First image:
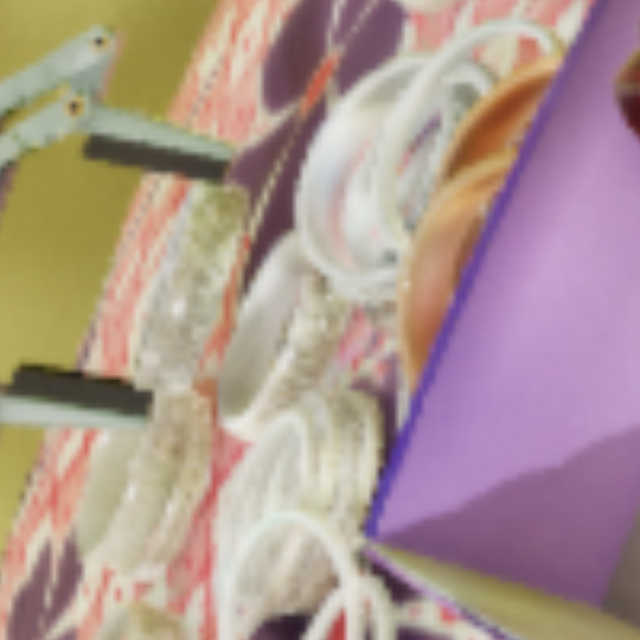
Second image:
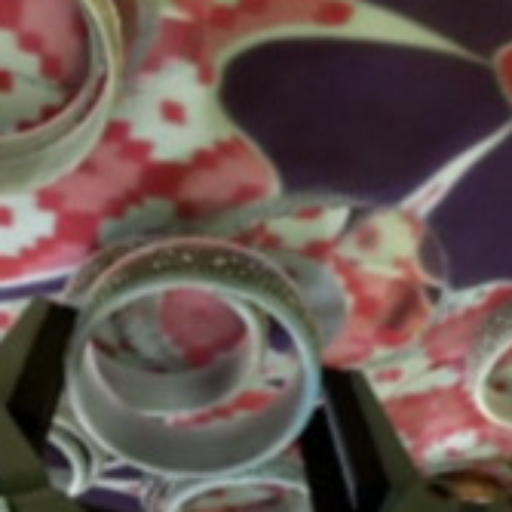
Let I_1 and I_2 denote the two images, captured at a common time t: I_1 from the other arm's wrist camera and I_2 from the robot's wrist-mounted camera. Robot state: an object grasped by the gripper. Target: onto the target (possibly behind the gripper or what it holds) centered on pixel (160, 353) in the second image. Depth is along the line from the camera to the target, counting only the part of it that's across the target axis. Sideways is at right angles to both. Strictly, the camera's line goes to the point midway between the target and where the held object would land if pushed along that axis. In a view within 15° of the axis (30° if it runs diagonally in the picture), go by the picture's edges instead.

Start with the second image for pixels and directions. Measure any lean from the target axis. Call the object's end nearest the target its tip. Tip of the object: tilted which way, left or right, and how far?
1.8° to the right

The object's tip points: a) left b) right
b

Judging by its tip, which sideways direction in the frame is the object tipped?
Right

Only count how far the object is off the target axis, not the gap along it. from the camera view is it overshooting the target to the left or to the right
to the right

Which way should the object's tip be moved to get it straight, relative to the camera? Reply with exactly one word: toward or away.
toward

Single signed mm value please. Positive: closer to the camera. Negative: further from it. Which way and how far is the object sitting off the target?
19.0

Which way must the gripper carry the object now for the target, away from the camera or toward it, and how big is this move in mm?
Away from the camera, 19.0 mm.
